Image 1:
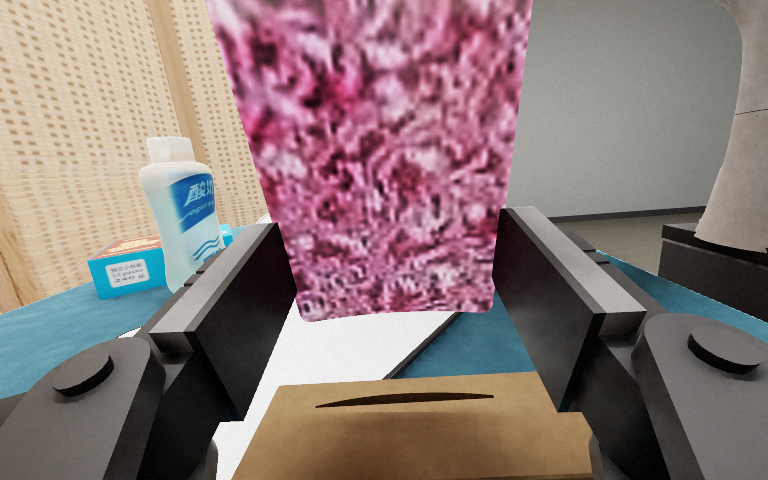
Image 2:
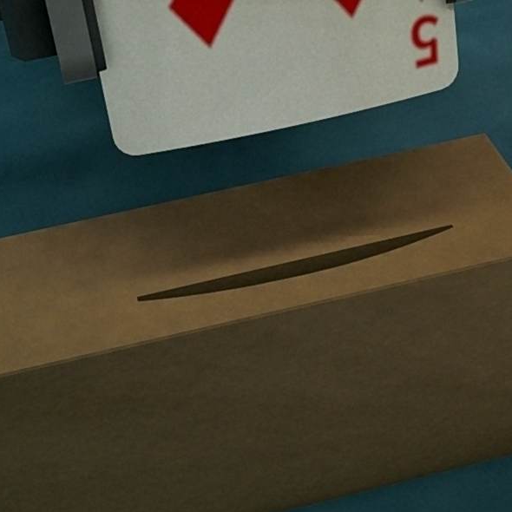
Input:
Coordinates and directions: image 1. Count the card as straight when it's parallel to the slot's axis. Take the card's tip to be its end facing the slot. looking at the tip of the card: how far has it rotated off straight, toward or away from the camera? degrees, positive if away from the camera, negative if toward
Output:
+16°
